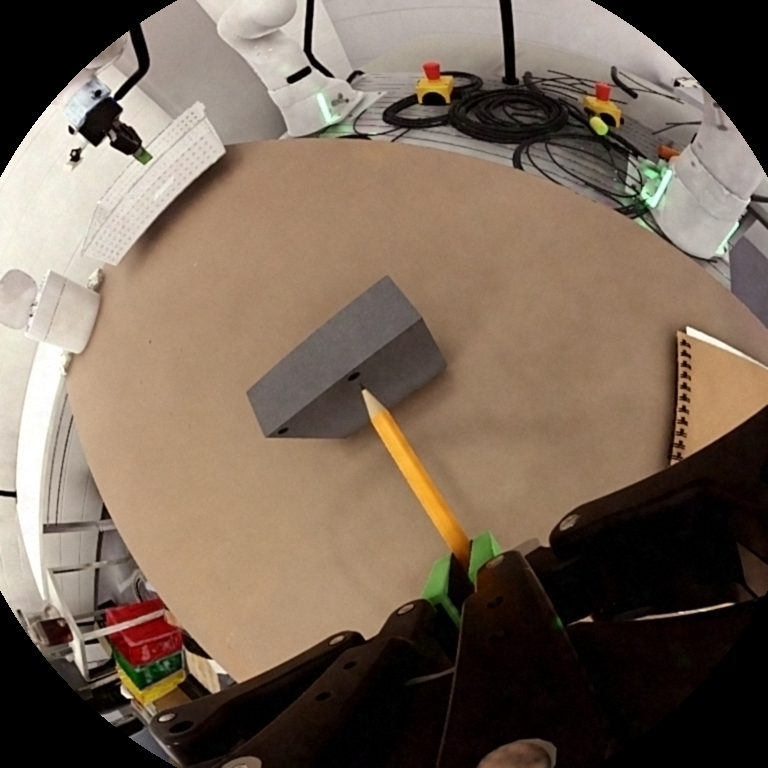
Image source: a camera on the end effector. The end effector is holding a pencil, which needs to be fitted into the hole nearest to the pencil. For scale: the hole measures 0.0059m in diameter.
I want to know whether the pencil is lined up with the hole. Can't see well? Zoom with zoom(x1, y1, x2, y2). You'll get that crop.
zoom(290, 330, 410, 450)
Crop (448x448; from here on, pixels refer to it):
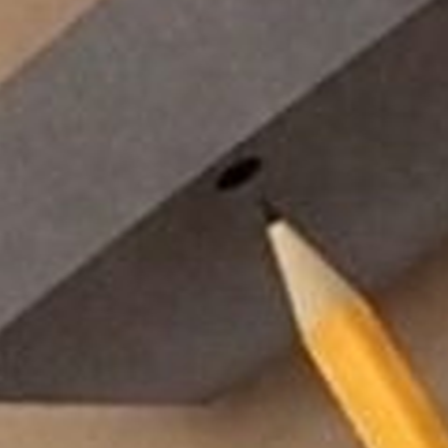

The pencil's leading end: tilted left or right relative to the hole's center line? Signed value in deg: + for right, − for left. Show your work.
Leading end at (258, 195)
30 mm back along its center line: (405, 437)
If it were straight, that would be at (407, 436)
The difference has a component of 2.4 px left
At about 10.06 px/mm, that's 2.4 / 10.06 = 0.2 mm
Its tail end leans asin(0.2 / 30) = 0° that way
Final answer: 0

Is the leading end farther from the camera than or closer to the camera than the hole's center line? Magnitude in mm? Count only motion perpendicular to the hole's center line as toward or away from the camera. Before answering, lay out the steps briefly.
Leading end at (258, 195), hole at (239, 173)
Gap along the axis ≈ 4.8 mm
Pushed straight in, it lands at (237, 160)
Its miss has a component of 12.2 px closer to the camera
Scale that way ≈ 3.55 px/mm
Offset = 12.2 / 3.55 = 3.4 mm
Final answer: closer, 3.4 mm

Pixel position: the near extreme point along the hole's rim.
(234, 164)

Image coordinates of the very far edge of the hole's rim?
(244, 182)

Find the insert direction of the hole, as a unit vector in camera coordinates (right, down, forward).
[-0.52, -0.80, 0.31]

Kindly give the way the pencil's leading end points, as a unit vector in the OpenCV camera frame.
[-0.51, -0.80, 0.32]
